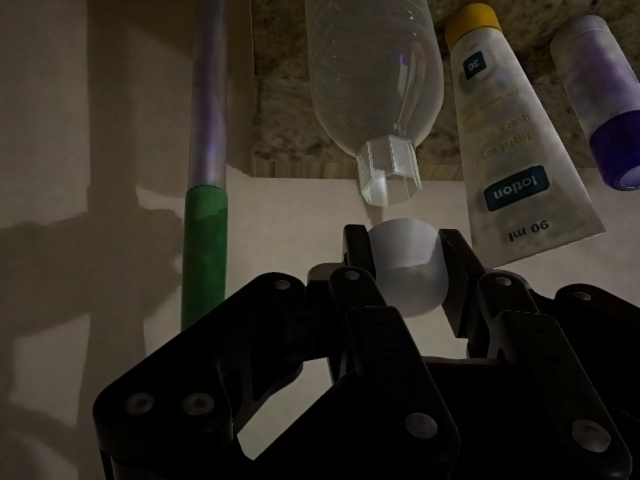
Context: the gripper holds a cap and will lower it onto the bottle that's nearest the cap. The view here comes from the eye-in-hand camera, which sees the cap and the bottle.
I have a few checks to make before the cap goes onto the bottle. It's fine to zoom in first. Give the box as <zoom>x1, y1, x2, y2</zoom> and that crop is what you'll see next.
<zoom>300, 120, 560, 380</zoom>
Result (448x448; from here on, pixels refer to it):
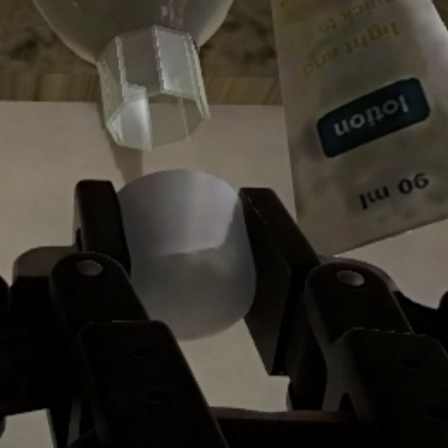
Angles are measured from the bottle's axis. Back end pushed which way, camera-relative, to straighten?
Away from the camera.
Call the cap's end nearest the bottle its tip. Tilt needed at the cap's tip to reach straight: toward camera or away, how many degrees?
Toward, 15°
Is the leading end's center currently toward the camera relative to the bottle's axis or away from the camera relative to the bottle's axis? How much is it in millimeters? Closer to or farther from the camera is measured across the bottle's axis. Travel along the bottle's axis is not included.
2 mm toward
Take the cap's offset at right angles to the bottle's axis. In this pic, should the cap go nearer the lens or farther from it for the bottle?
Farther
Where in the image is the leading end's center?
(172, 219)
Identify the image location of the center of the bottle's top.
(157, 122)
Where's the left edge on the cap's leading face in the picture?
(102, 229)
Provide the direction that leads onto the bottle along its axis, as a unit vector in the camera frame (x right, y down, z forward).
[-0.05, -0.86, 0.51]
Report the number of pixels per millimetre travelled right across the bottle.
4.6
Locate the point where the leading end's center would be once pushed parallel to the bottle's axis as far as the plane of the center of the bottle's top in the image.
(157, 117)
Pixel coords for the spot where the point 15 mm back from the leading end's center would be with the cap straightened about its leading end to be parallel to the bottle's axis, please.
(182, 286)
